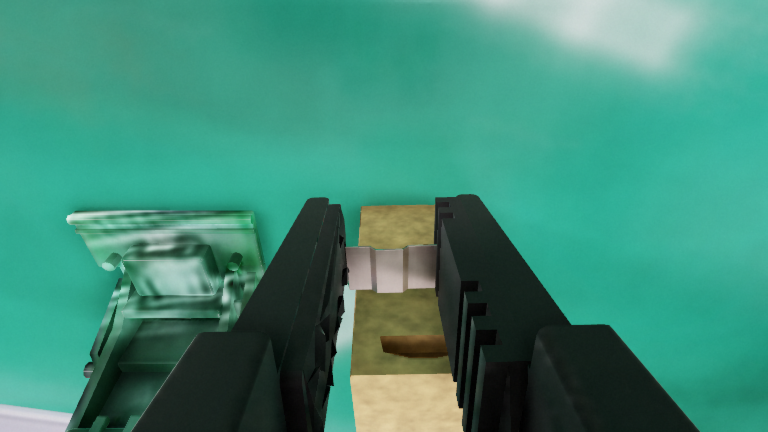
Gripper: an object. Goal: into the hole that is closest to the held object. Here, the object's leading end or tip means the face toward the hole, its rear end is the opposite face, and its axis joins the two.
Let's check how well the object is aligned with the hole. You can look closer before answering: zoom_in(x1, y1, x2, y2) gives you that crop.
zoom_in(220, 142, 510, 432)
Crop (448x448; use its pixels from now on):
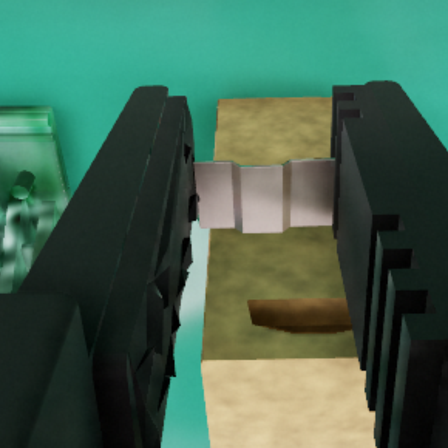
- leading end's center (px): x=268, y=223
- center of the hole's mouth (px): x=319, y=315
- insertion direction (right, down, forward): [0.02, 0.81, 0.59]
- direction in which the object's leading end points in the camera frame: [0.02, 0.81, 0.59]
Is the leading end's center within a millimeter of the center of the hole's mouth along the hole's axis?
no
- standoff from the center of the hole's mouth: 1.8 cm
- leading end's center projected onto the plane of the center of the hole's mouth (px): x=269, y=314
